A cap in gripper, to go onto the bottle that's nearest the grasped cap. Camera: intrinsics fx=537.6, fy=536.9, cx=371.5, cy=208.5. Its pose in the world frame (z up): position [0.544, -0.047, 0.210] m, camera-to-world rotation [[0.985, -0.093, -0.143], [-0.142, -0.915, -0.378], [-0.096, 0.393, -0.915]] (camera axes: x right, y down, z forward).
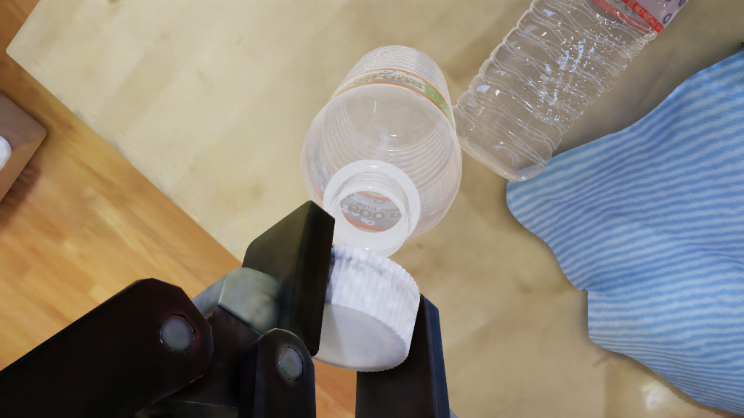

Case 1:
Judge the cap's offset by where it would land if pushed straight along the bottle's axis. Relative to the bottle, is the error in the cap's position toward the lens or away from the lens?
Toward the lens

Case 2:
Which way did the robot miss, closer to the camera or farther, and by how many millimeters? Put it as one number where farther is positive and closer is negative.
-3.4 mm

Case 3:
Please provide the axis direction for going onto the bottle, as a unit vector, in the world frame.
[0.00, 0.00, -1.00]

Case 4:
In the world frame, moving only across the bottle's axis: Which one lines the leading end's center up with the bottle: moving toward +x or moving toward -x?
-x

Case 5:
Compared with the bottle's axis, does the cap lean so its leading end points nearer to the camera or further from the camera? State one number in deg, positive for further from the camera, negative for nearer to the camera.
-26

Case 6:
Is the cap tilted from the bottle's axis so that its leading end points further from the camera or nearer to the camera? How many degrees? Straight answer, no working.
26 degrees nearer

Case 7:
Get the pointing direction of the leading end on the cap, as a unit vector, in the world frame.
[0.18, 0.40, -0.90]

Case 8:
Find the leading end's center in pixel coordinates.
[356, 284]

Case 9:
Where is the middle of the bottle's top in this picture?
[367, 224]

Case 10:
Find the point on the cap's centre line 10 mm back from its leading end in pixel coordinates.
[345, 321]

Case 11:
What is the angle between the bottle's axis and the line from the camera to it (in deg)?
26

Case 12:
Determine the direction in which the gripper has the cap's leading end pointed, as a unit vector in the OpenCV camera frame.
[0.21, -0.73, 0.65]

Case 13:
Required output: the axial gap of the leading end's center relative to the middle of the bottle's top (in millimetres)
39.8

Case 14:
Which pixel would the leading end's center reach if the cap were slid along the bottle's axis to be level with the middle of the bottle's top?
[372, 215]
